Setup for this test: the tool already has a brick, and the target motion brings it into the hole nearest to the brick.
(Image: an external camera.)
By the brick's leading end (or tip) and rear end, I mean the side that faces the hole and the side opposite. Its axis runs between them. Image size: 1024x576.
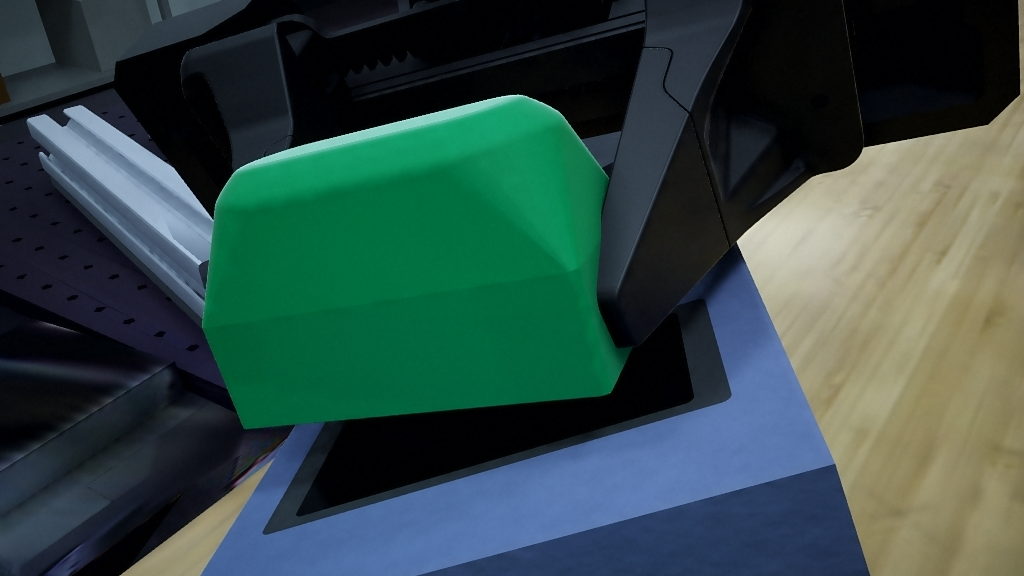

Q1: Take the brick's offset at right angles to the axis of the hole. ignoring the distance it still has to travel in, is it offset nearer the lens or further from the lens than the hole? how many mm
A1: further from the lens, 3.3 mm
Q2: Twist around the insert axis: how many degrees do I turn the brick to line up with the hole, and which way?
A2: 13°, counterclockwise
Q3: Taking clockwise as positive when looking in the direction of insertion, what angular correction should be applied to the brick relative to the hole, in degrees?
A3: -13°
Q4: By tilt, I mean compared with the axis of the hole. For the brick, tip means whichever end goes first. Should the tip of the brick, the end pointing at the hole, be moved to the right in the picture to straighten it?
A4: Yes
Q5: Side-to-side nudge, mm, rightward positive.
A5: 4.3 mm
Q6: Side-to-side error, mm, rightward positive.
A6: -4.3 mm
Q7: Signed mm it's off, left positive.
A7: 4.3 mm
